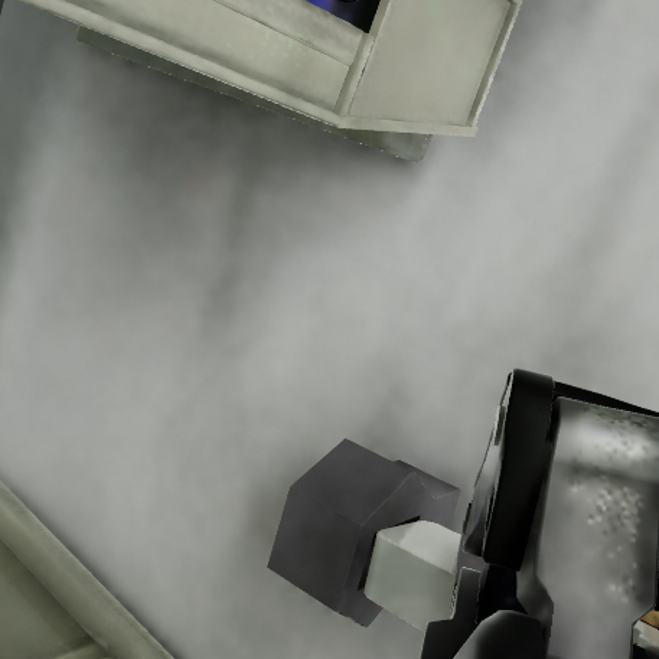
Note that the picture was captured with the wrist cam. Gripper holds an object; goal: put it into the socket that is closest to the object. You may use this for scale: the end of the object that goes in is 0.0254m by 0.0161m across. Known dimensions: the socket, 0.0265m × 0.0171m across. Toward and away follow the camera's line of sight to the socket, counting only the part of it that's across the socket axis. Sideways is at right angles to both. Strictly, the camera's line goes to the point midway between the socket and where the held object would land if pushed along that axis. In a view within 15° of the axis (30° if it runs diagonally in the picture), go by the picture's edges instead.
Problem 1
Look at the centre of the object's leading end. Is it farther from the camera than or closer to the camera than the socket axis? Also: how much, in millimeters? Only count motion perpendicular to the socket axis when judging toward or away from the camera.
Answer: 13 mm closer

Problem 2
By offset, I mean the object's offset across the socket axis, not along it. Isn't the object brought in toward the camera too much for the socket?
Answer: Yes

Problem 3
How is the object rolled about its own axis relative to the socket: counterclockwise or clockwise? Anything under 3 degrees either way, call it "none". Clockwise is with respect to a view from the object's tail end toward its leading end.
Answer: none

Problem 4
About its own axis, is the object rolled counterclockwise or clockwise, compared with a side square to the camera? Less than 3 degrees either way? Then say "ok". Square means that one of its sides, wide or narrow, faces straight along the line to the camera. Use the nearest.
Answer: Counterclockwise

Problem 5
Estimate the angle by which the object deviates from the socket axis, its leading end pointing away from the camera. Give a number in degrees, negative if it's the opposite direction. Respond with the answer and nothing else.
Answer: 9

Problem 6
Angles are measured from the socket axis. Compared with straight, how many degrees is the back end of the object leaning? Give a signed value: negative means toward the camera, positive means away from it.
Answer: -9°

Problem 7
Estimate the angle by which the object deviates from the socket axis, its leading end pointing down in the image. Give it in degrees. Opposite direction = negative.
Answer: 1

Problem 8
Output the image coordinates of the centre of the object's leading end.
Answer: (393, 553)

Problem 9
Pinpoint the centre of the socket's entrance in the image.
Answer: (390, 551)

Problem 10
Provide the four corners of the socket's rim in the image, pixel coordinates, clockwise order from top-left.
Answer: (374, 533), (420, 514), (405, 567), (356, 591)

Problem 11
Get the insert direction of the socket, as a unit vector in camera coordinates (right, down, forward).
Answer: [-0.82, -0.28, 0.50]

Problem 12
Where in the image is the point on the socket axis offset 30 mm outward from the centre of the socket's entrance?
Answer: (481, 602)

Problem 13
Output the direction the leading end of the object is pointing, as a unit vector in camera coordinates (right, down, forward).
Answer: [-0.76, -0.19, 0.62]

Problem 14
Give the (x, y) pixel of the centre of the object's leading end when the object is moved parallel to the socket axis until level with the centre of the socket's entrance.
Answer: (373, 541)
